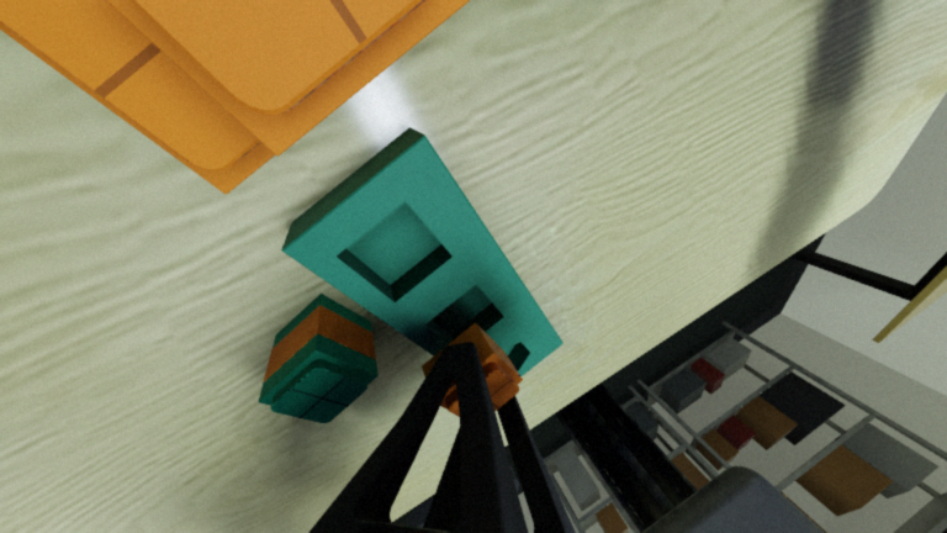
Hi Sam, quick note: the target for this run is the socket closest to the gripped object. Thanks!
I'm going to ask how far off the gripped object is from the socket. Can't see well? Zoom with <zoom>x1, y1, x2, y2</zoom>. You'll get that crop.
<zoom>390, 240, 560, 410</zoom>
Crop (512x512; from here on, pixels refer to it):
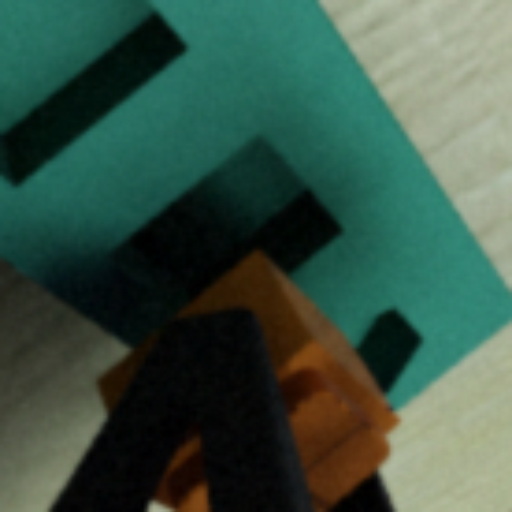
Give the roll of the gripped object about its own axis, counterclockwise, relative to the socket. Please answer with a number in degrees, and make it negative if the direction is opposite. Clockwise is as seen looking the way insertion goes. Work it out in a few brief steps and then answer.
Across its leading end, its midline runs from (153, 417) to (304, 294)
Matched to the socket, that would run from (153, 417) to (304, 294)
So it's rolled about 0°
=> 0
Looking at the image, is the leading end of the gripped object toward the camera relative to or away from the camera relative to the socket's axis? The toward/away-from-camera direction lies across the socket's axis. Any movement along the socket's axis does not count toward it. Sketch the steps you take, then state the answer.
Leading end at (228, 355), socket at (232, 243)
Gap along the axis ≈ 15.8 mm
Pushed straight in, it lands at (197, 288)
Its miss has a component of 23.3 px away from the camera
Scale that way ≈ 3.85 px/mm
Offset = 23.3 / 3.85 = 6.1 mm
=> away
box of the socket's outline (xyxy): [103, 131, 344, 339]
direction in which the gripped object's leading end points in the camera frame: [-0.40, -0.49, 0.78]
